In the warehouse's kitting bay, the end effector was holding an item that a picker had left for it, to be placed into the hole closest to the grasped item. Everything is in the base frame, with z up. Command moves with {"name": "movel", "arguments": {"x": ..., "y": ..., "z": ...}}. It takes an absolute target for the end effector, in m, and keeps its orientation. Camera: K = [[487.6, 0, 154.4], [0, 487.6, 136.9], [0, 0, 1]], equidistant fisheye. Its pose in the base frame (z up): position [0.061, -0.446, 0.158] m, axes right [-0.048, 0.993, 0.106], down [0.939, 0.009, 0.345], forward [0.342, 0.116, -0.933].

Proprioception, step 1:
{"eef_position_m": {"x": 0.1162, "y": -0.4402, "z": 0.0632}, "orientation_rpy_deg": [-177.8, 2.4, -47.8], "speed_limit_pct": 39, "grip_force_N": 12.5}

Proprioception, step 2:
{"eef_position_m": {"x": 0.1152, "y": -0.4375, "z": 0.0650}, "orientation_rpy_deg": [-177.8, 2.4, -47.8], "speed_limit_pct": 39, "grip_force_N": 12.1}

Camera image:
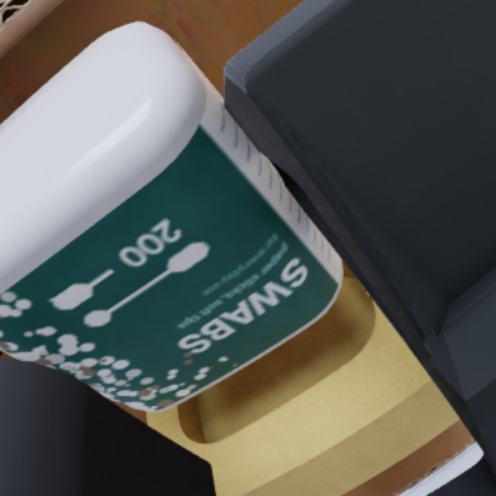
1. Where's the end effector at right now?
{"x": 0.1152, "y": -0.4375, "z": 0.0650}
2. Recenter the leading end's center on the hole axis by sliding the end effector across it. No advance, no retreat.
{"name": "movel", "arguments": {"x": 0.1162, "y": -0.4386, "z": 0.0620}}
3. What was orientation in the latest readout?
[-177.8, 2.4, -47.8]
